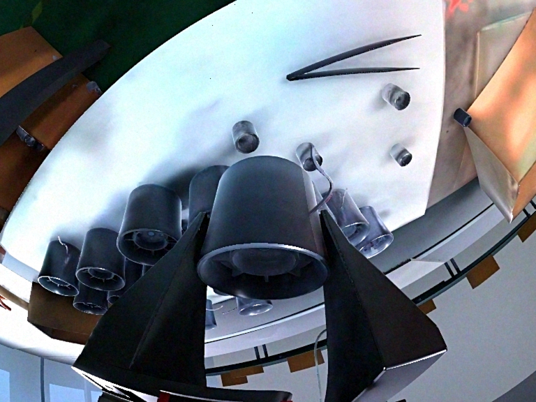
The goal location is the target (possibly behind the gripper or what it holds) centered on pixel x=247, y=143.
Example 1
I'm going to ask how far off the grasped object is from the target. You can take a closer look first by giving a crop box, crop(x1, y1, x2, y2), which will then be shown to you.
crop(190, 100, 440, 350)
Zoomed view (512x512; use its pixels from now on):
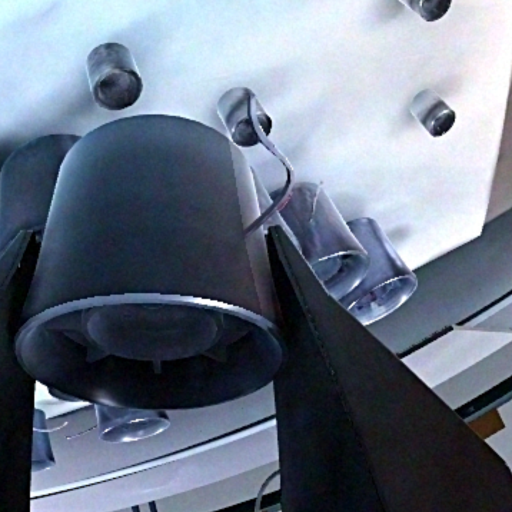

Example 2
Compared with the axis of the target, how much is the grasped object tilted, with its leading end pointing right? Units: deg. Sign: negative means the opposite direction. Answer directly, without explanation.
14

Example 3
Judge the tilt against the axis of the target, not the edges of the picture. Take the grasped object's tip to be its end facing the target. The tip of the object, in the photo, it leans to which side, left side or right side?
right

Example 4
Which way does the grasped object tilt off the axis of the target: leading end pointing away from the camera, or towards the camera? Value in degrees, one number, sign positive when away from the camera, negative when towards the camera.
3

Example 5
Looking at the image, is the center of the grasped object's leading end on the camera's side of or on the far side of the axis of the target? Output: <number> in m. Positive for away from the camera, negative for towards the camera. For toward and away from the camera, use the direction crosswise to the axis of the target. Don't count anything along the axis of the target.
0.0006
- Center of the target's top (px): [117, 90]
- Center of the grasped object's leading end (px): [155, 192]
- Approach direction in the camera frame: [-0.23, -0.72, 0.65]
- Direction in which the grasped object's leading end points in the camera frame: [0.01, -0.74, 0.67]
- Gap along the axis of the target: 0.0499 m
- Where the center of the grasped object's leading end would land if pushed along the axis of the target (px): [123, 90]
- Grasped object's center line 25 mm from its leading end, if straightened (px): [179, 267]
